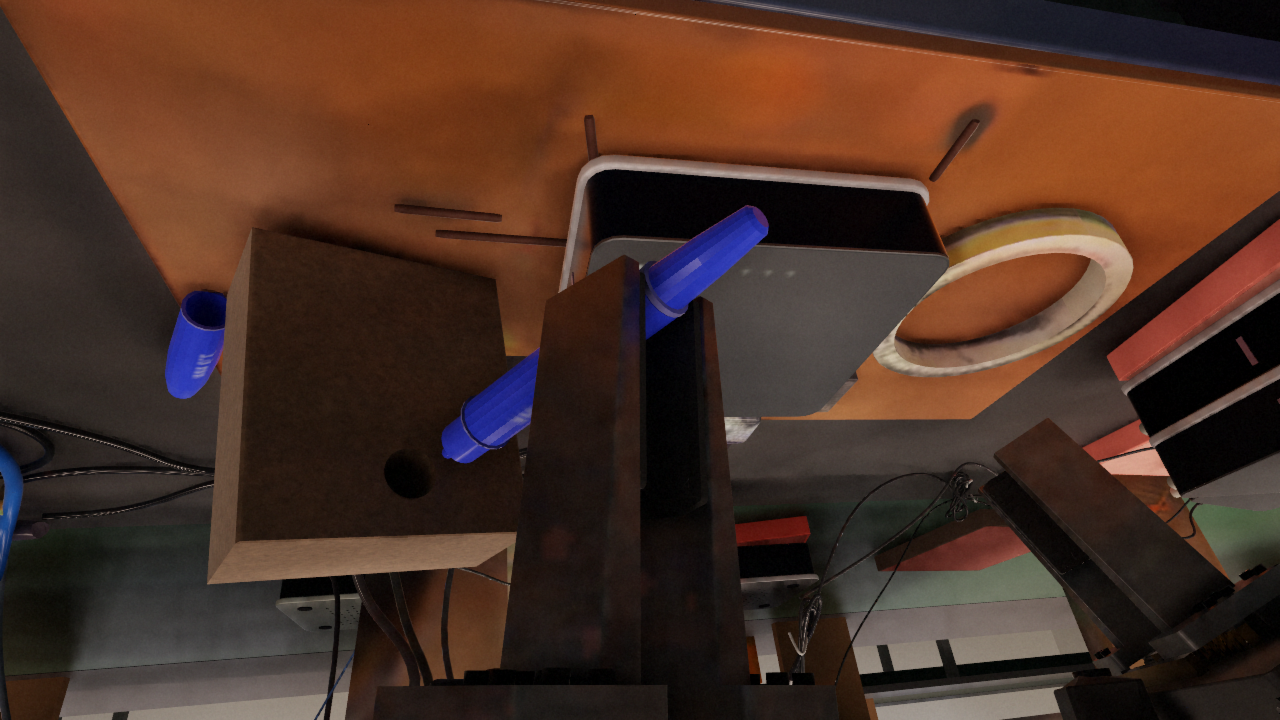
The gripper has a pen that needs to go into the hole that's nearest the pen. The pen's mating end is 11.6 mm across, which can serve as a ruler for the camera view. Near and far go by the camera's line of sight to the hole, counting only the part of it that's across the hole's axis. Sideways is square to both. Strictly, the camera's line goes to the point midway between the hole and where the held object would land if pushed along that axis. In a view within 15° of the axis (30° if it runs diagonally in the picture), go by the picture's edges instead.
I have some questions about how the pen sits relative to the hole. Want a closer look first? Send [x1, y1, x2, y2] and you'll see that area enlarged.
[330, 360, 520, 550]
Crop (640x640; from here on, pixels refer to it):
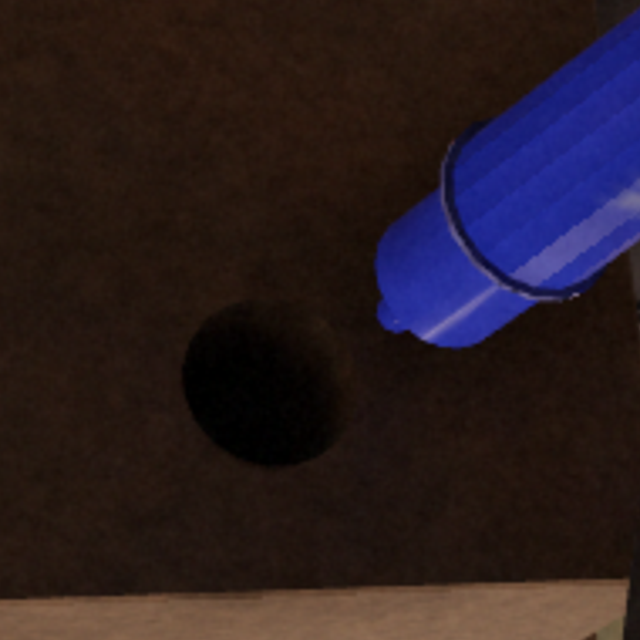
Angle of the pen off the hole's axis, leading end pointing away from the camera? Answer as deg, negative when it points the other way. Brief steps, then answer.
If it were straight, the pen would be seen about 32° from end-on
It's seen about 39° from end-on
Its tail end leans 39 - 32 = 7° farther from the camera, so its leading end points closer to the camera
Answer: -7
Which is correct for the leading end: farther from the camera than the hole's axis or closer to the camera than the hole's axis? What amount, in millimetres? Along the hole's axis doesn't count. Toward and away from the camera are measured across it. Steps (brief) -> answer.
Leading end at (387, 319), hole at (272, 381)
Gap along the axis ≈ 4.8 mm
Pushed straight in, it lands at (364, 341)
Its miss has a component of 93.5 px farther from the camera
Scale that way ≈ 11.25 px/mm
Offset = 93.5 / 11.25 = 8.3 mm
Answer: farther, 8.3 mm
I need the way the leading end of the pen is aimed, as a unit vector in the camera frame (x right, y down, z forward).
[-0.69, 0.47, 0.55]
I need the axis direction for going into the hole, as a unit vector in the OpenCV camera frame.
[-0.59, 0.47, 0.66]
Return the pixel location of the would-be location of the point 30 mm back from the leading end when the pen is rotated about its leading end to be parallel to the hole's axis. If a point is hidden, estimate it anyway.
(554, 164)
